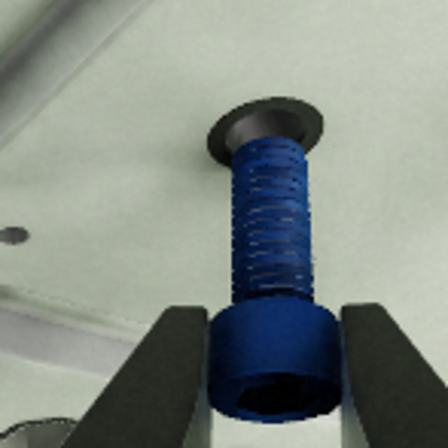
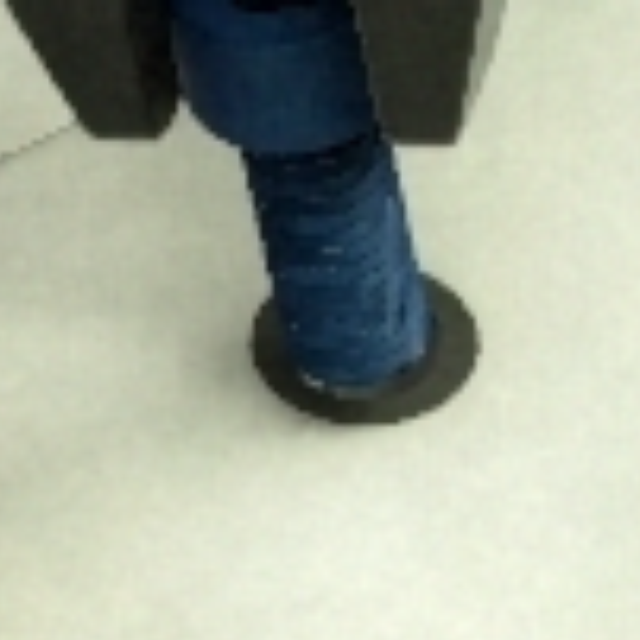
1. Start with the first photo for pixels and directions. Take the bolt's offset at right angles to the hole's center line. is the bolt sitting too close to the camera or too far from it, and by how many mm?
too far from the camera, 1.8 mm

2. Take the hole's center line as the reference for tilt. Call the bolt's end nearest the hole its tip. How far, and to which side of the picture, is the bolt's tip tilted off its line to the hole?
10° to the right

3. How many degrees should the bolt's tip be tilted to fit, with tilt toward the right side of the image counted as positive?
-10°
